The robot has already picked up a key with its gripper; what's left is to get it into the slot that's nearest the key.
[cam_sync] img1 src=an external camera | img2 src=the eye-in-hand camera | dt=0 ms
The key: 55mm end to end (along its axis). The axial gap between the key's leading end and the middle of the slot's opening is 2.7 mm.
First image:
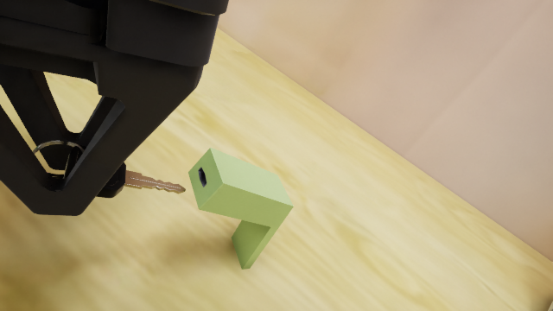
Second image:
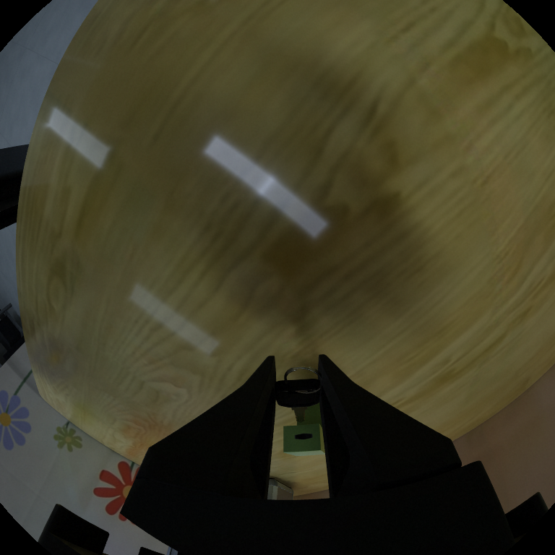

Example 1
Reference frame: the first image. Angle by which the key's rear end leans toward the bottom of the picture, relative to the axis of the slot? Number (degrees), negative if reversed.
+4

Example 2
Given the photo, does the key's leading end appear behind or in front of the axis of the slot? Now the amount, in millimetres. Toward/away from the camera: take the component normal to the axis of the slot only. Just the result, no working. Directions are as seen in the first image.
5 mm behind

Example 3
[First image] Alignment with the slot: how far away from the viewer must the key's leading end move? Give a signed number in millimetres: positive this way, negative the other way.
-5

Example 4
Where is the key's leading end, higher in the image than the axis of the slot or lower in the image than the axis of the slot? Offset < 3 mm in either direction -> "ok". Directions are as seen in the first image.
Lower

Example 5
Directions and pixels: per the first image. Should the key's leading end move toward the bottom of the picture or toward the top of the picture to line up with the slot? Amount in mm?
7 mm up

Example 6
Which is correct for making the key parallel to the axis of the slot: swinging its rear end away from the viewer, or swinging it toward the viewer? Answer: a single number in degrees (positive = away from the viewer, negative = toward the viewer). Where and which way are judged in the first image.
-13
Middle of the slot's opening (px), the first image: (202, 176)
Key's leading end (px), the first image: (185, 190)
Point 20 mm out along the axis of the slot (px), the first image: (160, 163)
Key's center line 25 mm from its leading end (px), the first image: (122, 177)
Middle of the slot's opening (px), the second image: (303, 436)
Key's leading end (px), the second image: (300, 421)
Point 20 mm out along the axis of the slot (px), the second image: (297, 431)
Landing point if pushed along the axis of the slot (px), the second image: (301, 422)
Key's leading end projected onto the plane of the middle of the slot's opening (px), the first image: (190, 191)

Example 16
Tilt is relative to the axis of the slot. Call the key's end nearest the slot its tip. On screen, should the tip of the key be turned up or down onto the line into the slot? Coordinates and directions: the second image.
up

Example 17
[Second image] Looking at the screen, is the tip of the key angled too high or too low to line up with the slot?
Too low
